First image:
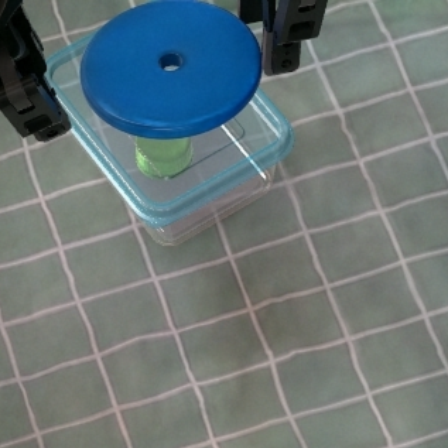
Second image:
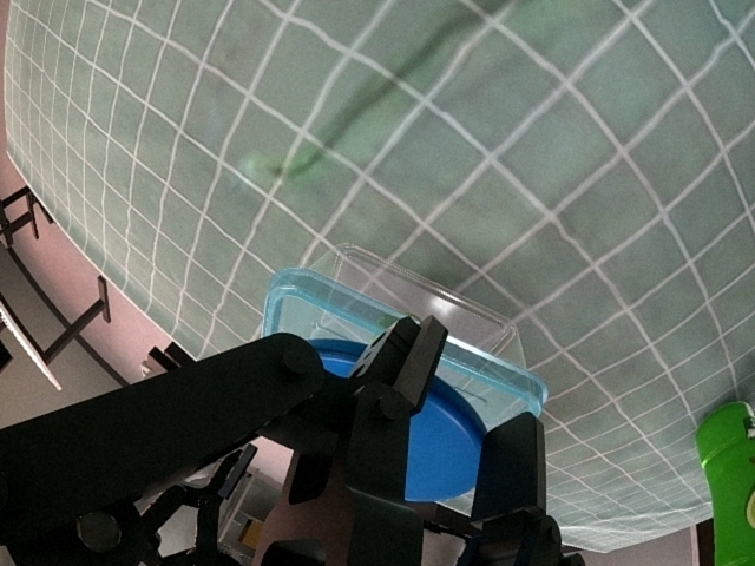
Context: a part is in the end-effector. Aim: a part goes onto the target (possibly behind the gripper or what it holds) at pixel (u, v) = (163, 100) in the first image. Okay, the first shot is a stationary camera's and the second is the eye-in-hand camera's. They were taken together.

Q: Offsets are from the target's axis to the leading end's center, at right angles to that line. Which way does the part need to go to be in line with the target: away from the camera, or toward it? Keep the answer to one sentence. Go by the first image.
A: It needs to go toward the camera.
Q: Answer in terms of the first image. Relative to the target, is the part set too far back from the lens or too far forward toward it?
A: Too far back from the lens, 5.0 mm.
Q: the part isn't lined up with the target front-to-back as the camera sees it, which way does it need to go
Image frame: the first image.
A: forward, toward the camera
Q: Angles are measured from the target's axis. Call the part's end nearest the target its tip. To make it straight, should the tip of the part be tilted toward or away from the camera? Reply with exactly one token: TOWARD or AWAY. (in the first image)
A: AWAY
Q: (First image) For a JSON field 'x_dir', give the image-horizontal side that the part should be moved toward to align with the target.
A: left
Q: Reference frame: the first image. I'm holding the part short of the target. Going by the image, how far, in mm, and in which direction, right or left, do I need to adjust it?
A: 6.4 mm, left
